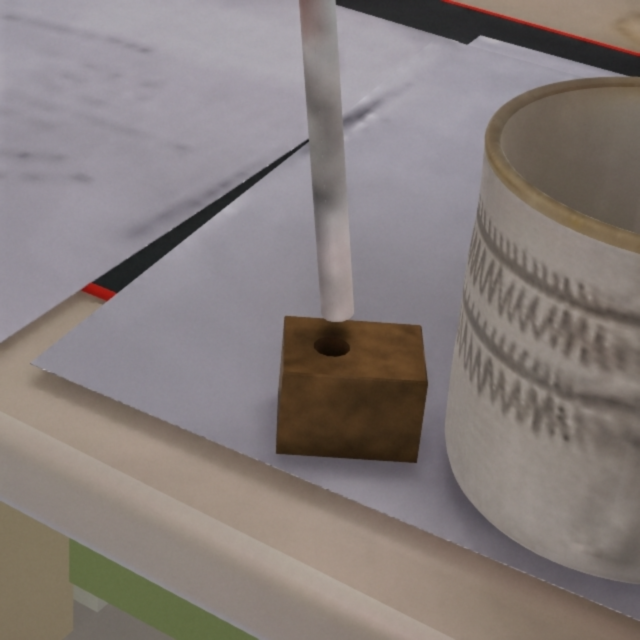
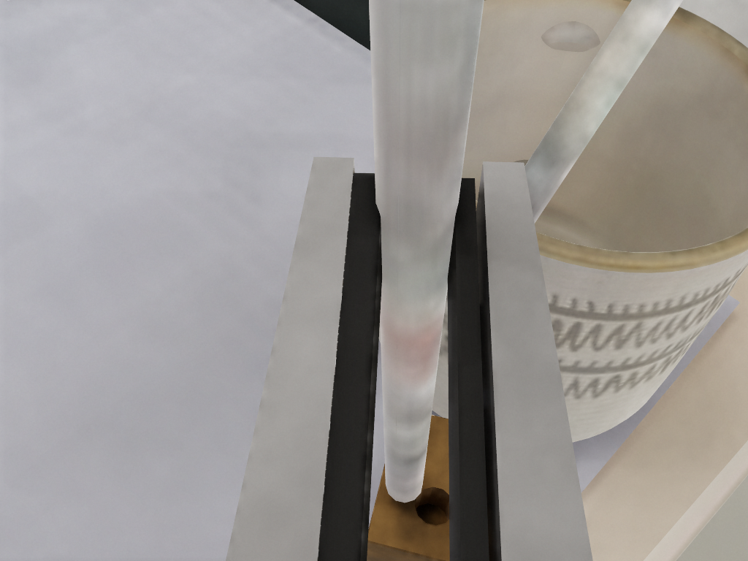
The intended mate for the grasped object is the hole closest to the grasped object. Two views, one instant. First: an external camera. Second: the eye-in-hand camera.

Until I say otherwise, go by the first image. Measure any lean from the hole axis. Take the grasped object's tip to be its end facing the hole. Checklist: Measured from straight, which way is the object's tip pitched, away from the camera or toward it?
The tip is pitched 2° toward the camera.
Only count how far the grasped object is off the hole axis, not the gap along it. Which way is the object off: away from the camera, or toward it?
away
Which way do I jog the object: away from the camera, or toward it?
toward
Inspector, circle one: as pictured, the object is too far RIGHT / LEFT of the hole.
Right
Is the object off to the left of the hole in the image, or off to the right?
It's off to the right.
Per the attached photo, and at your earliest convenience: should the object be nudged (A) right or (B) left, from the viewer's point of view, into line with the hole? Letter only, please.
B
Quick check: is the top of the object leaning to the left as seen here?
Yes.
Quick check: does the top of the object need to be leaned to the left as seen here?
No.
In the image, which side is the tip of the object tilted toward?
Right
